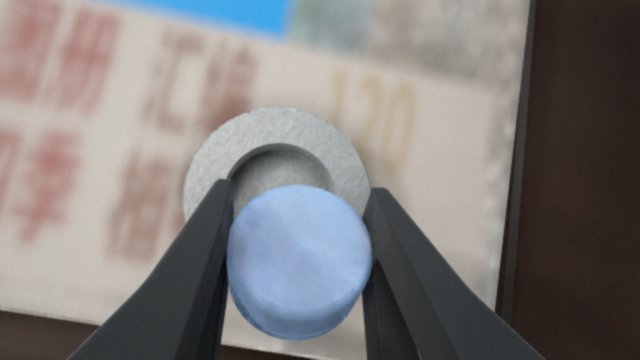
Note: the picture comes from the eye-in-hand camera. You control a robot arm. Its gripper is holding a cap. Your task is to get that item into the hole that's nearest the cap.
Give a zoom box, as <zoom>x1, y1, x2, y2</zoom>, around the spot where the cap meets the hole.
<zoom>120, 20, 460, 360</zoom>
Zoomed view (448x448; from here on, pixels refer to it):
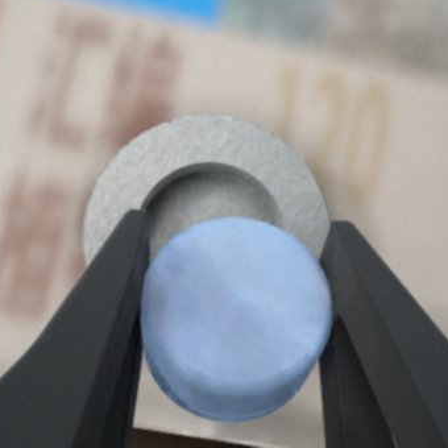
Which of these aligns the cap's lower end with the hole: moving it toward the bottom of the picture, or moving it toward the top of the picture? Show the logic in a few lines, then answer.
Bottom at (230, 333), hole at (210, 234)
Gap along the axis ≈ 32.0 mm
Pushed straight in, it lands at (219, 326)
Its miss has a component of 91.6 px toward the bottom of the picture
Scale that way ≈ 4.25 px/mm
Offset = 91.6 / 4.25 = 21.6 mm
=> Up
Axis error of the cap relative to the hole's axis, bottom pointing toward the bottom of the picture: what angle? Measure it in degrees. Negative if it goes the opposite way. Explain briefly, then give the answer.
Bottom at (230, 333)
10 mm back along its center line: (235, 310)
If it were straight, that would be at (235, 337)
The difference has a component of 26.5 px toward the top of the picture
At about 6.31 px/mm, that's 26.5 / 6.31 = 4.2 mm
Its back end leans asin(4.2 / 10) = 25° that way, so its bottom points toward the bottom of the picture
=> +25
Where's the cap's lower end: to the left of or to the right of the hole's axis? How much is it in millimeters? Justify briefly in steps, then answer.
Bottom at (230, 333), hole at (210, 234)
Gap along the axis ≈ 32.0 mm
Pushed straight in, it lands at (219, 326)
Its miss has a component of 9.7 px right
Scale that way ≈ 4.23 px/mm
Offset = 9.7 / 4.23 = 2.3 mm
=> 2.3 mm right
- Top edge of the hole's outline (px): (212, 162)
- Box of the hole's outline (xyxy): [135, 162, 284, 310]
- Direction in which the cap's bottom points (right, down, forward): [-0.13, 0.56, 0.82]
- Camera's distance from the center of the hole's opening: 13.4 cm
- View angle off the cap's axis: 22 degrees
